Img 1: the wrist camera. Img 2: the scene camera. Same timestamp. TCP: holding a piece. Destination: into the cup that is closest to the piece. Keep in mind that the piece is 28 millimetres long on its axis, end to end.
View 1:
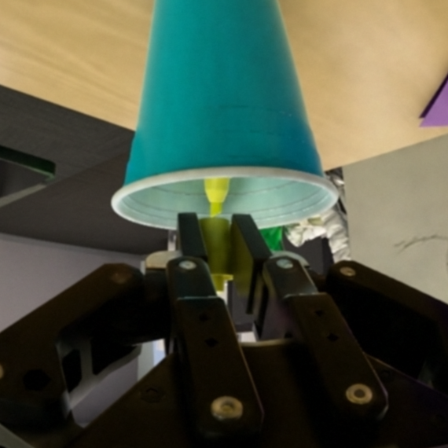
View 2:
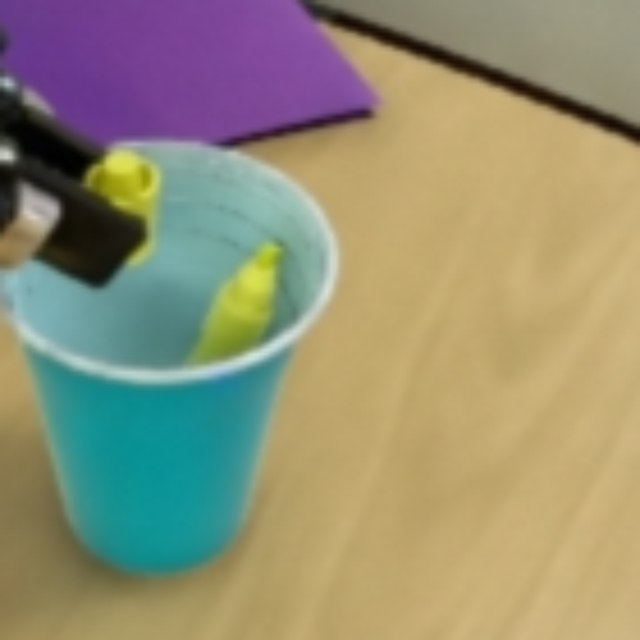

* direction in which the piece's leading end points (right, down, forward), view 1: [0.02, -0.90, 0.43]
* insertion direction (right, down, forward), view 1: [0.02, -0.93, 0.38]
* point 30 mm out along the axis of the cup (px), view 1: (226, 281)
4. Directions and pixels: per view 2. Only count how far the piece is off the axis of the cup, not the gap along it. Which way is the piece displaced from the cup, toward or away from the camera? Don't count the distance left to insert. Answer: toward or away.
toward
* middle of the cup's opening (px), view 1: (225, 210)
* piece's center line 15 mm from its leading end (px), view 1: (212, 259)
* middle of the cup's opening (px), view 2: (161, 243)
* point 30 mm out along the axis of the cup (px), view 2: (165, 155)
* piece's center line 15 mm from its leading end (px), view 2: (123, 201)
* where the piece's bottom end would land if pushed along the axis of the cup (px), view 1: (211, 204)
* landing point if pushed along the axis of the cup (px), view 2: (126, 266)
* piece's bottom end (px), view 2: (126, 245)
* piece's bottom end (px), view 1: (211, 222)
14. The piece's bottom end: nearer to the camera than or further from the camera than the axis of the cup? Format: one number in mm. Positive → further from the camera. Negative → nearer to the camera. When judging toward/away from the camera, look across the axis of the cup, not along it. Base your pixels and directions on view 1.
-12
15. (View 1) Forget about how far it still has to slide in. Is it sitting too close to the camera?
Yes
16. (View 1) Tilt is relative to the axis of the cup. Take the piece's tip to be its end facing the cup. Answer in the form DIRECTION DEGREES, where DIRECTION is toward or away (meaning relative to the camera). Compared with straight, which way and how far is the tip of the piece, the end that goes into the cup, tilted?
away 3
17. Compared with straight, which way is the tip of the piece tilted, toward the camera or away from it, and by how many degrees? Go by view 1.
Away from the camera, 3°
